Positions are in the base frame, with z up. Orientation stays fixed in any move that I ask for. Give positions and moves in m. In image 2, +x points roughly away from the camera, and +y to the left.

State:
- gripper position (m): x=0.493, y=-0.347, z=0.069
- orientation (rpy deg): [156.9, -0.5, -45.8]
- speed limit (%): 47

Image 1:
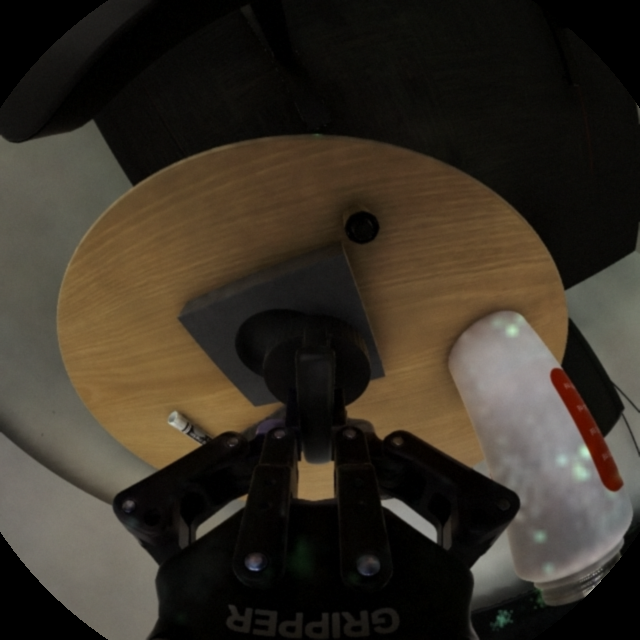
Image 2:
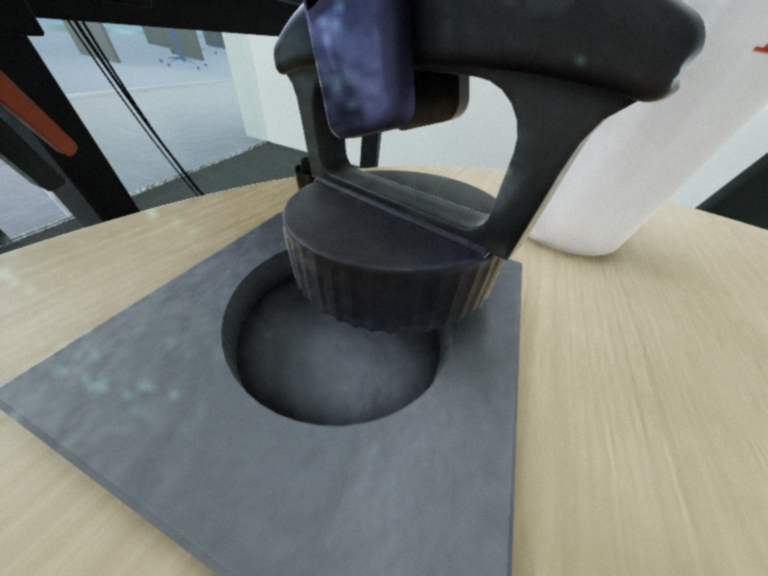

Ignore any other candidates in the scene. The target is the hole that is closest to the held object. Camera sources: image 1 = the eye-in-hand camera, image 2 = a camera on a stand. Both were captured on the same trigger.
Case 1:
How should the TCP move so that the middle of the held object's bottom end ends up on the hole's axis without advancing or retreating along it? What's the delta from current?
x=-0.016, y=0.016, z=0.000
